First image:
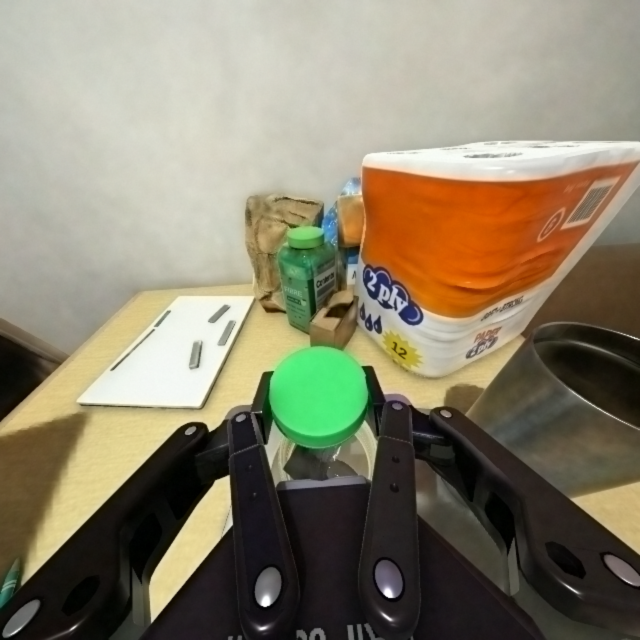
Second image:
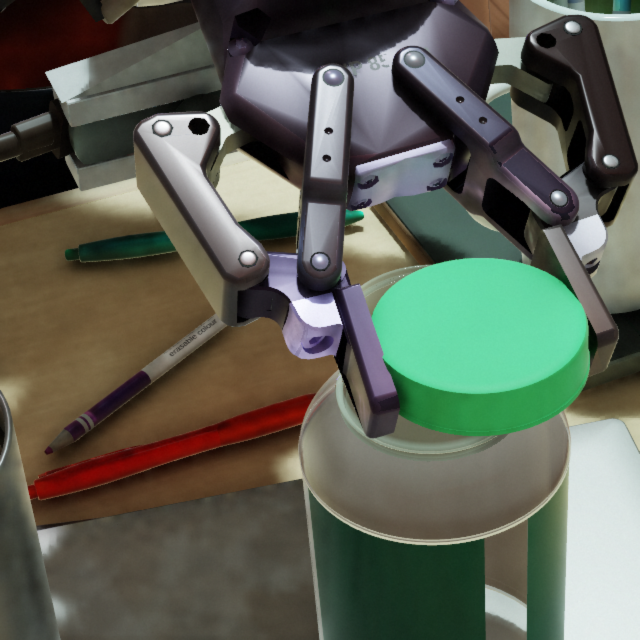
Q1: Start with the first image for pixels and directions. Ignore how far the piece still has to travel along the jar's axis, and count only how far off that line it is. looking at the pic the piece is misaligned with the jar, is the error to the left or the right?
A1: to the left
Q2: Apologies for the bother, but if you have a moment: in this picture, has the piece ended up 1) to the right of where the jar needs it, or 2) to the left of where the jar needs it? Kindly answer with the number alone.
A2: 2
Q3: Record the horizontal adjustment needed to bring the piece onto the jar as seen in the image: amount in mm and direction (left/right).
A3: 3.7 mm right
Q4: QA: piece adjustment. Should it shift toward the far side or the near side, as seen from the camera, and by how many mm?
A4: Near side, 27.3 mm
